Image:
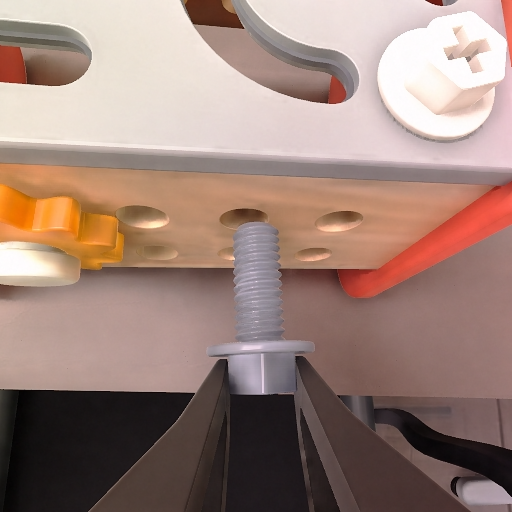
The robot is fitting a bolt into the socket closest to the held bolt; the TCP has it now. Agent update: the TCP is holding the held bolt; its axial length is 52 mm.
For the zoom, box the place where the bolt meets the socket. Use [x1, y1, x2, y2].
[120, 180, 350, 410]
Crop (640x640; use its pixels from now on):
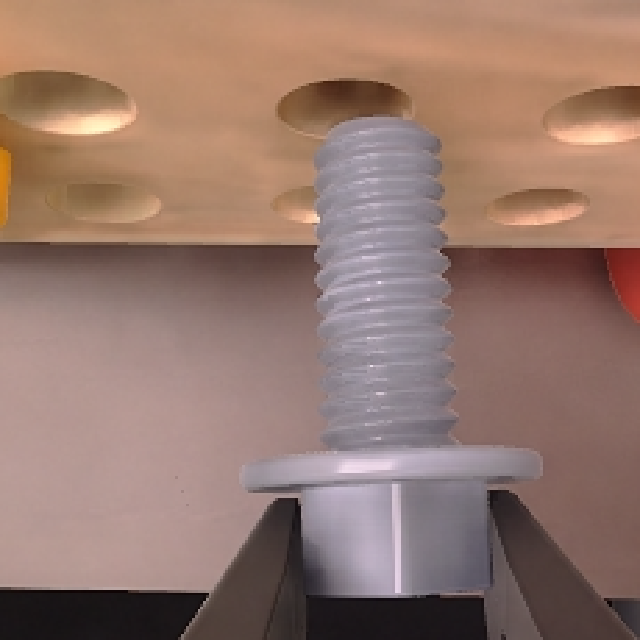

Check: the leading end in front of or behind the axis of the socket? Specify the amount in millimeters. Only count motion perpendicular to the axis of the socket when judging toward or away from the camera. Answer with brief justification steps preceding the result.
Leading end at [381, 136], socket at [345, 110]
Gap along the axis ≈ 4.8 mm
Pushed straight in, it lands at [379, 101]
Its miss has a component of 8.5 px toward the viewer
Scale that way ≈ 3.58 px/mm
Offset = 8.5 / 3.58 = 2.4 mm
Answer: In front, 2.4 mm

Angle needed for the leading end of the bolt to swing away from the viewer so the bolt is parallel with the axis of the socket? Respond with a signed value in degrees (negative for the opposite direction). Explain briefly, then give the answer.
If it were straight, the bolt would be seen about 65° from end-on
It's seen about 68° from end-on
Its rear end leans 68 - 65 = 3° away from the viewer, so its leading end points toward the viewer
Answer: 3

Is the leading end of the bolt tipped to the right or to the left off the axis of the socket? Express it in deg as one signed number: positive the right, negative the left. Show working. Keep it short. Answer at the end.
Leading end at [381, 136]
50 mm back along its center line: [399, 568]
If it were straight, that would be at [396, 568]
The difference has a component of 3.9 px to the right
At about 9.42 px/mm, that's 3.9 / 9.42 = 0.4 mm
Its rear end leans asin(0.4 / 50) = 0° that way
Answer: 0
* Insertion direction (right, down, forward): [-0.03, -0.94, 0.35]
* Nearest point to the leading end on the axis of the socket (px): [346, 145]
